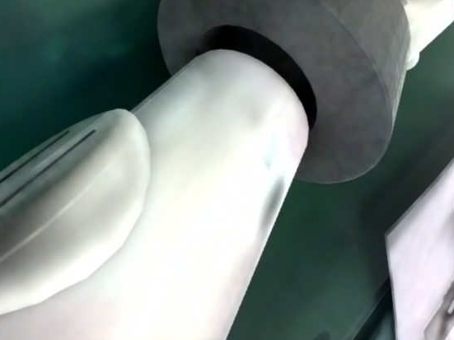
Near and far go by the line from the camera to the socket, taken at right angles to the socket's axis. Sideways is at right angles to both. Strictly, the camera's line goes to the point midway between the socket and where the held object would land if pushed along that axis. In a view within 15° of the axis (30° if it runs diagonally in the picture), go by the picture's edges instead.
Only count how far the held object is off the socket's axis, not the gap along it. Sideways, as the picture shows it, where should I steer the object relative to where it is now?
Further left
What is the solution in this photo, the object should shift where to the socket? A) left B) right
A
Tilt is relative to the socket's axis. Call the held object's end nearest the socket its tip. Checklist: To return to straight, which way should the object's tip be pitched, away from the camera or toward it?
The tip should be pitched 5° toward the camera.
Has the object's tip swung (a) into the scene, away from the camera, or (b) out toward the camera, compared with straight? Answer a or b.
a
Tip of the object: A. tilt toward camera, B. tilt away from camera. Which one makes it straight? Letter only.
A
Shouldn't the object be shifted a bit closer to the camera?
Yes
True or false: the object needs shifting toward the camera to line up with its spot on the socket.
True
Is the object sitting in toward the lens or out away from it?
out
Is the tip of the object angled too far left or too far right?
Too far left
